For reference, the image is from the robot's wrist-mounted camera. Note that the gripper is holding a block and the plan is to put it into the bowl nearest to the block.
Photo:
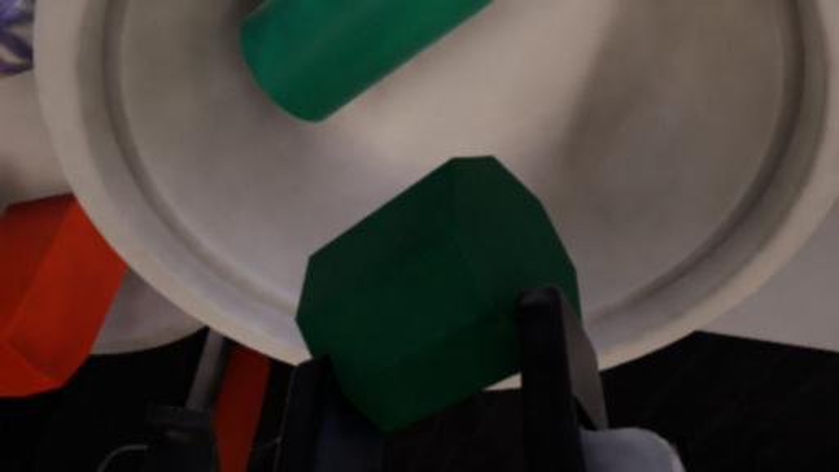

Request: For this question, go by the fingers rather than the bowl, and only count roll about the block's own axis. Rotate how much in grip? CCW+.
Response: -14°

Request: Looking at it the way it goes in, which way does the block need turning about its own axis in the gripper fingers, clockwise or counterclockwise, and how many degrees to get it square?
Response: 14° clockwise

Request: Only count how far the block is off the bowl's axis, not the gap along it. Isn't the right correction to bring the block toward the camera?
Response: Yes

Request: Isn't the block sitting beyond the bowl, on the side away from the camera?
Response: Yes

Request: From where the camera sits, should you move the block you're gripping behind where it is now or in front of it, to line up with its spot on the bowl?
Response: In front
